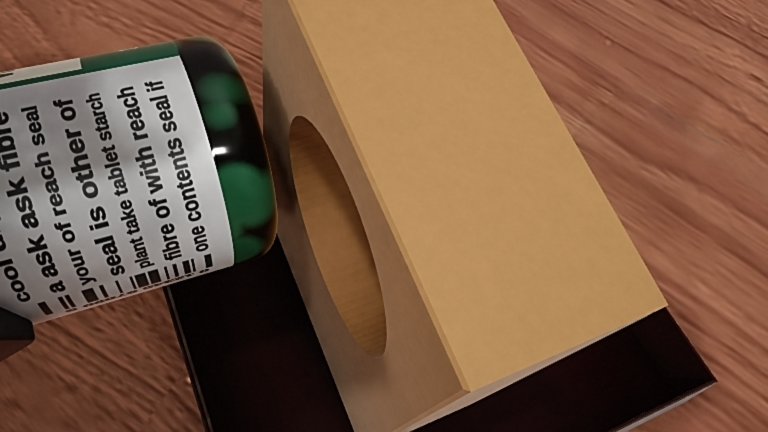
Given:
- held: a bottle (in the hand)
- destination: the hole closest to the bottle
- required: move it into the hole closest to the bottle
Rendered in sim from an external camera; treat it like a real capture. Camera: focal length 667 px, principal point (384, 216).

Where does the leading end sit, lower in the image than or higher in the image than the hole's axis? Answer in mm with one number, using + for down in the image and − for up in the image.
-23.9

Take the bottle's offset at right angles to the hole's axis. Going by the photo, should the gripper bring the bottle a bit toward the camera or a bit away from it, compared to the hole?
A bit toward the camera, 20.0 mm.

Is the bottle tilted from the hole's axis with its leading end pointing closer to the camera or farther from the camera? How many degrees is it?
farther, 1.3°

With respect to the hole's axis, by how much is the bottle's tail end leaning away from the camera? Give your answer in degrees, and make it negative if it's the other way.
-1.3

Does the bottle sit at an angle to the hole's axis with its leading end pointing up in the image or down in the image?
down

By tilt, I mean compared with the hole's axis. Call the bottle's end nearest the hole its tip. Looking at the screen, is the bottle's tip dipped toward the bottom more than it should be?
Yes
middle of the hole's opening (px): (333, 238)
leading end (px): (249, 145)
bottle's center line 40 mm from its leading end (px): (56, 191)
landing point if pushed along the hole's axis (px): (280, 136)
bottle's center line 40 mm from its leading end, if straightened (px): (59, 198)
